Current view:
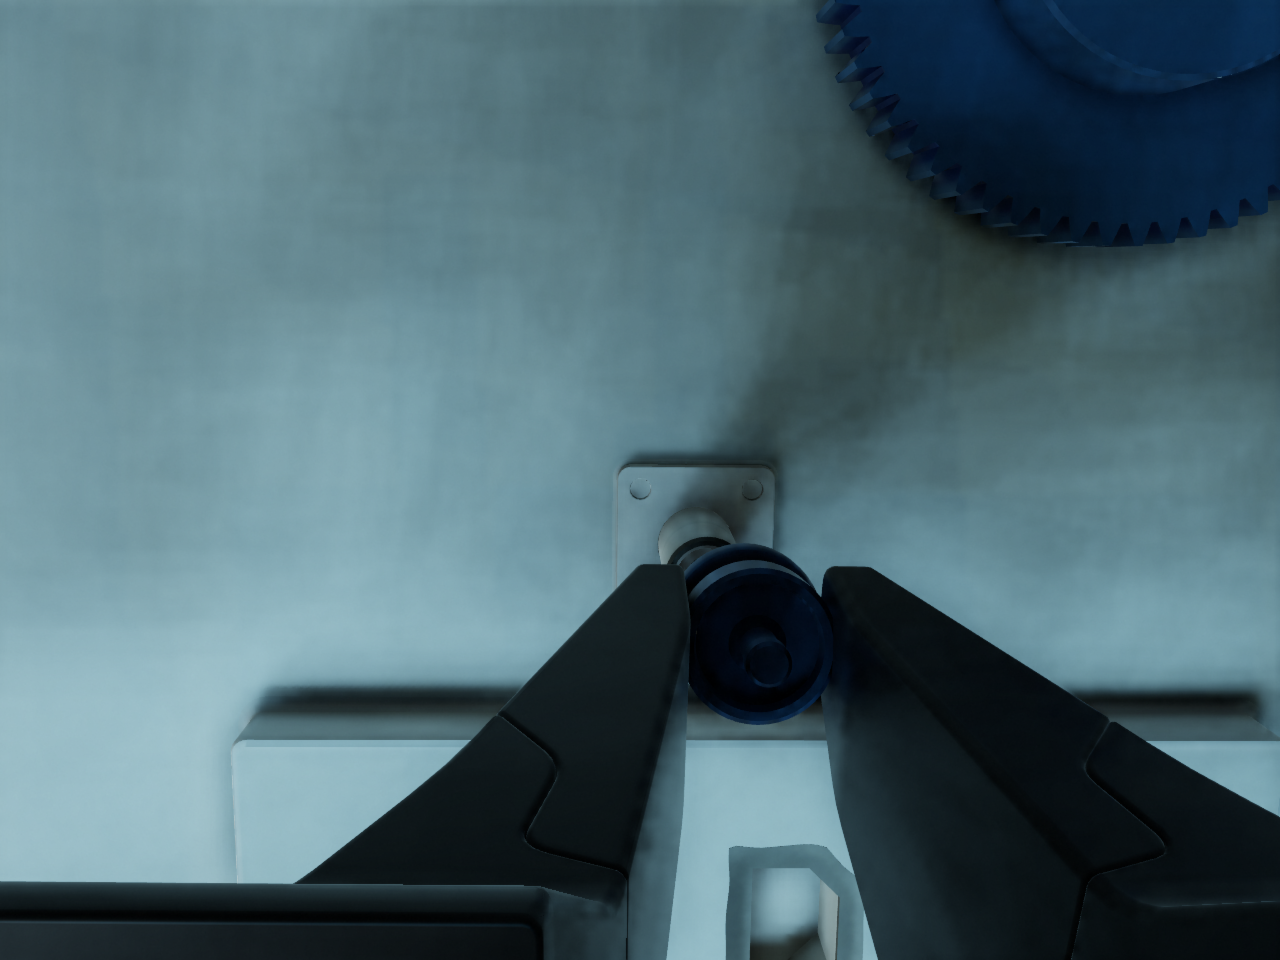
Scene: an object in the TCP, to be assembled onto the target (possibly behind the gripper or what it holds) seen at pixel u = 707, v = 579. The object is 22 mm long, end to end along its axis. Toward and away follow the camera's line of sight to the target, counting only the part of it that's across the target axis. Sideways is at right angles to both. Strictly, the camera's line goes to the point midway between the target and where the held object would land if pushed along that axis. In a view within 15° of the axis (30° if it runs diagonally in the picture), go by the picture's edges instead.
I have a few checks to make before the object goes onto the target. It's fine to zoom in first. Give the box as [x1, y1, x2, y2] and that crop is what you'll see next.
[620, 480, 930, 790]
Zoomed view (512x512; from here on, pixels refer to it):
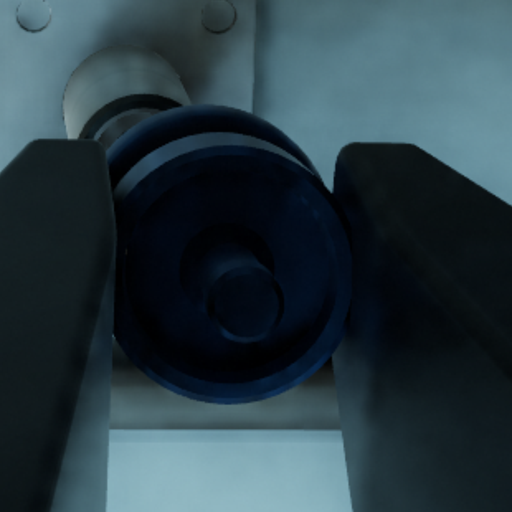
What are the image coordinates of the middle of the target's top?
[143, 163]
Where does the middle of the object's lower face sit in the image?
[202, 227]
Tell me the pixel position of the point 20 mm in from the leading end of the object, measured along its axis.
[241, 295]
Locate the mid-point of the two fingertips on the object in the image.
[190, 230]
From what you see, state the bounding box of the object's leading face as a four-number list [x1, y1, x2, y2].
[78, 103, 327, 350]
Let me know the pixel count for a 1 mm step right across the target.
16.7
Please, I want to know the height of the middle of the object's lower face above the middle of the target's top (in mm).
2.3 mm
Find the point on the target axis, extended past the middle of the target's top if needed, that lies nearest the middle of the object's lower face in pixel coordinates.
[147, 173]
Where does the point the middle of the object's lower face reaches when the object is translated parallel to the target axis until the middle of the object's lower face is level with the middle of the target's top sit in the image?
[198, 216]
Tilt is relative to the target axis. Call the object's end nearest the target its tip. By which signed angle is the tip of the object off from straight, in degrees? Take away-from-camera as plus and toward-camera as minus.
+7°
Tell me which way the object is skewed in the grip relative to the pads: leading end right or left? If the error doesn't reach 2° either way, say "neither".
neither
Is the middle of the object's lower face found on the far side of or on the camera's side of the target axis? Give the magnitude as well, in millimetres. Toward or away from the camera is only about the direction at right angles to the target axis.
Far side, 4.2 mm
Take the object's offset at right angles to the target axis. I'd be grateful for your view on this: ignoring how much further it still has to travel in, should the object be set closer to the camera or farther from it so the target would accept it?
closer
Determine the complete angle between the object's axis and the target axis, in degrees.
7°
